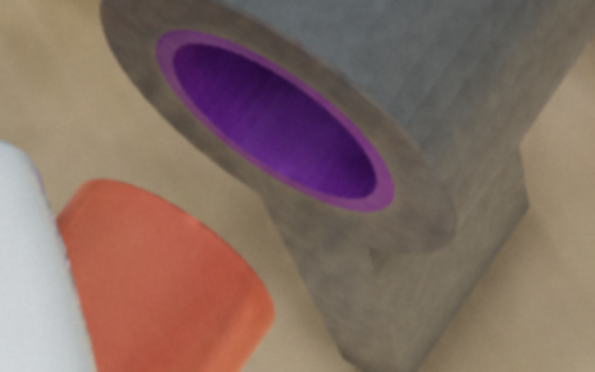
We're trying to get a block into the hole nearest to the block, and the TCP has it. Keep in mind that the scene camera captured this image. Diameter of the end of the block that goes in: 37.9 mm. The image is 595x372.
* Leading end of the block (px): (176, 254)
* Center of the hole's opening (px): (273, 122)
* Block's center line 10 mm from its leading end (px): (141, 302)
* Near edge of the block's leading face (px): (201, 219)
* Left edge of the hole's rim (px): (174, 51)
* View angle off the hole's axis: 70°
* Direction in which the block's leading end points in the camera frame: [0.56, -0.76, 0.33]
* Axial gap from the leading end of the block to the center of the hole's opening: 27.6 mm
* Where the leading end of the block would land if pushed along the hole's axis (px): (272, 120)

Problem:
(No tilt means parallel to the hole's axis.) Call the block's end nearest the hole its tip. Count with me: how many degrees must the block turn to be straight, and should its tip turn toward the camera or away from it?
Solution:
3 degrees, toward the camera.

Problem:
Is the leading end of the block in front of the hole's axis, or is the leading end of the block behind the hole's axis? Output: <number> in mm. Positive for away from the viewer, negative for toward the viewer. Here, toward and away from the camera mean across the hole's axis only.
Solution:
-0.3
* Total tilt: 3°
